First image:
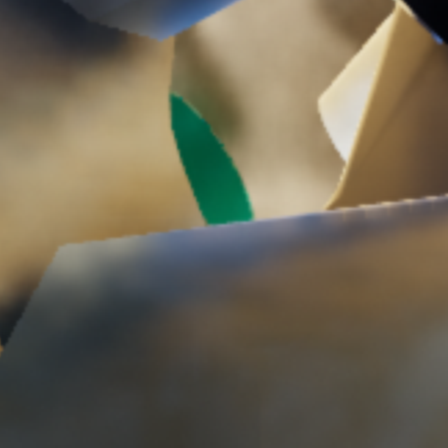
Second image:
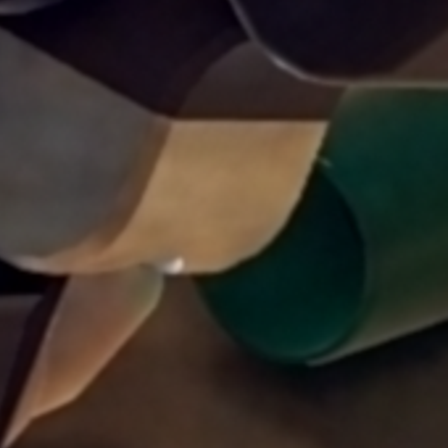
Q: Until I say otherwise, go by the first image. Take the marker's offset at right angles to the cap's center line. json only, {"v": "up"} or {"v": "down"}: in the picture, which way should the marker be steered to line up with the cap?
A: {"v": "up"}

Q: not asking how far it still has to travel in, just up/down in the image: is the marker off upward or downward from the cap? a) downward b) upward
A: a

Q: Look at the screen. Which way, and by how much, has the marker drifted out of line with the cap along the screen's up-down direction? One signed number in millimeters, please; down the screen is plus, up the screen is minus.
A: +4.6 mm

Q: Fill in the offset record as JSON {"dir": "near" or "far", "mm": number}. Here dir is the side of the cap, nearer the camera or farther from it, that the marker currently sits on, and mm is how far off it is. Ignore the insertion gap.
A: {"dir": "far", "mm": 1.8}

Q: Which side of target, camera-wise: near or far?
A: Far.

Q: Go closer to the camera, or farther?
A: Closer.
